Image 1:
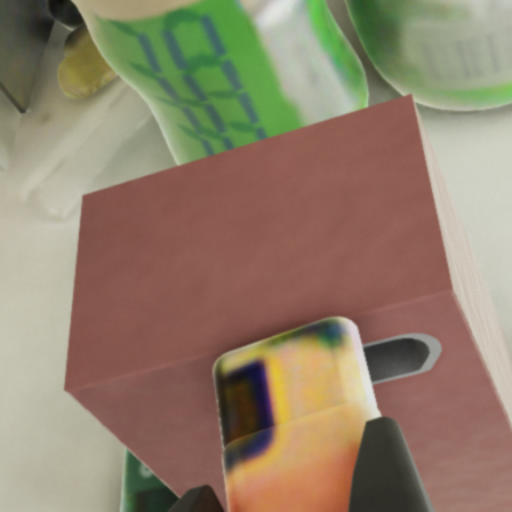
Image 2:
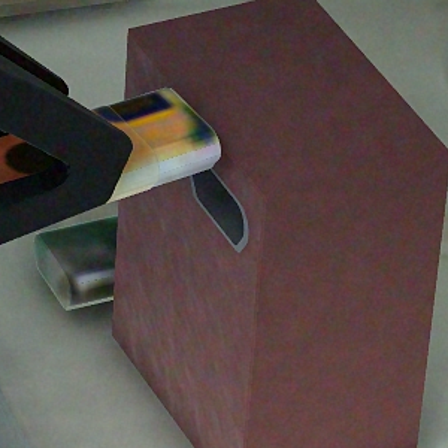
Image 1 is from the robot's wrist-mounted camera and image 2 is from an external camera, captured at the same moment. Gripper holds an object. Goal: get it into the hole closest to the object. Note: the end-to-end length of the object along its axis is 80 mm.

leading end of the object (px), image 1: (285,348)
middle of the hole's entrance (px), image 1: (357,367)
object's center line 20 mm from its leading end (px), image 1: (309,473)
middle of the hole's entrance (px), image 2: (217,201)
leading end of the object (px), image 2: (193,126)
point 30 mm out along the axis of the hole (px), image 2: (80,234)
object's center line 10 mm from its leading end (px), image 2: (149,140)
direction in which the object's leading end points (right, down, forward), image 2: [0.85, -0.30, 0.44]
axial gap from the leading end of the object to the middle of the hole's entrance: 3 mm
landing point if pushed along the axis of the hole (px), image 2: (206,123)
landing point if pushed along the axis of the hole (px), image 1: (284,331)
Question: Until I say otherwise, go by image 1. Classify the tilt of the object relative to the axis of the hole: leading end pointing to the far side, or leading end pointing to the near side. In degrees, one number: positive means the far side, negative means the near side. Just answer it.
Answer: 0.7
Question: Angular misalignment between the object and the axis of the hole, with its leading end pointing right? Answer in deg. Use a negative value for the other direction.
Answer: -5.4
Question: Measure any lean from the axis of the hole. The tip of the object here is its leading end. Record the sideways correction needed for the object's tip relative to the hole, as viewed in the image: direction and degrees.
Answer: Right, 5.4°
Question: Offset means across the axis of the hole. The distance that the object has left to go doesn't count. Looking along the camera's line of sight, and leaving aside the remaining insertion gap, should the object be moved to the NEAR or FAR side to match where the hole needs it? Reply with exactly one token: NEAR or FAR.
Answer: FAR
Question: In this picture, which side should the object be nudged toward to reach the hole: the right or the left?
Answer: It should be nudged toward the right.
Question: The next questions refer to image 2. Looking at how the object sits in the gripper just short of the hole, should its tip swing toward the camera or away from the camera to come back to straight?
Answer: Its tip should swing 3.7° toward the camera.
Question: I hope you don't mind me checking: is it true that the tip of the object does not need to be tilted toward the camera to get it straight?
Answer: No
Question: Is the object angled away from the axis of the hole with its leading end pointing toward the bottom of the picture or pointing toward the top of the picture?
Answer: up
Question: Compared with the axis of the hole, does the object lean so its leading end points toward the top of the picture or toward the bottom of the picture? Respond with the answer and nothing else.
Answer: up
